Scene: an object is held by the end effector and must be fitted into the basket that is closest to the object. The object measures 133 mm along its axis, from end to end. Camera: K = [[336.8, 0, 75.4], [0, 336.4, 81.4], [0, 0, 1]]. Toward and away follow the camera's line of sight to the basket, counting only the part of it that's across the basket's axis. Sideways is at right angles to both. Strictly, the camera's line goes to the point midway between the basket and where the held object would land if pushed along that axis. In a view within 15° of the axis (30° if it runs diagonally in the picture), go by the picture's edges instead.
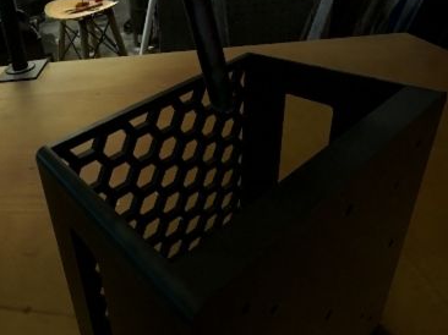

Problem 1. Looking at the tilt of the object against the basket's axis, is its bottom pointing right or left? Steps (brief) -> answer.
Bottom at (223, 106)
30 mm back along its center line: (207, 40)
If it were straight, that would be at (224, 33)
The difference has a component of 16.4 px left
At about 3.03 px/mm, that's 16.4 / 3.03 = 5.4 mm
Its top leans asin(5.4 / 30) = 10° that way, so its bottom points right
Final answer: Right
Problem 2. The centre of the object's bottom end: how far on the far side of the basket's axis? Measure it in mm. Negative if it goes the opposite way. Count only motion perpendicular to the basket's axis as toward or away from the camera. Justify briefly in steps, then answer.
Bottom at (223, 106), basket at (227, 117)
Gap along the axis ≈ 2.4 mm
Pushed straight in, it lands at (223, 111)
Its miss has a component of 5.2 px away from the camera
Scale that way ≈ 1.28 px/mm
Offset = 5.2 / 1.28 = 4.1 mm
Final answer: 4.1
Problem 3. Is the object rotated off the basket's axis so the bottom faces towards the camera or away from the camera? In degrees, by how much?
Away, 9 degrees
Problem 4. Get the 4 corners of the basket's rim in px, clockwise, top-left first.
(49, 148), (251, 54), (406, 85), (171, 265)
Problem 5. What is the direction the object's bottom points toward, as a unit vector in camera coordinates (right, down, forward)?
[0.38, 0.81, 0.44]
